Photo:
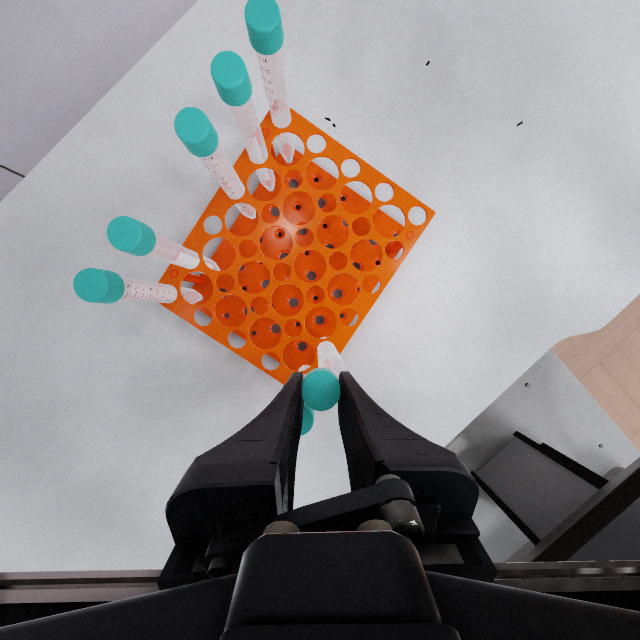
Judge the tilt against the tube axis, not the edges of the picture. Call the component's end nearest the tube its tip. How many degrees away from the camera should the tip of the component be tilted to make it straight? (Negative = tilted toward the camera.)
-9°
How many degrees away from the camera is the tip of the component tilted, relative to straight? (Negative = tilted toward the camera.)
9°
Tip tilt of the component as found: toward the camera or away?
As found, the tip is tilted 9° away from the camera.
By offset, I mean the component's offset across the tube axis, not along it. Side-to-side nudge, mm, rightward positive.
8 mm
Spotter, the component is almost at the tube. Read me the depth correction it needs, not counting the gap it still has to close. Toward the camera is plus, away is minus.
+5 mm
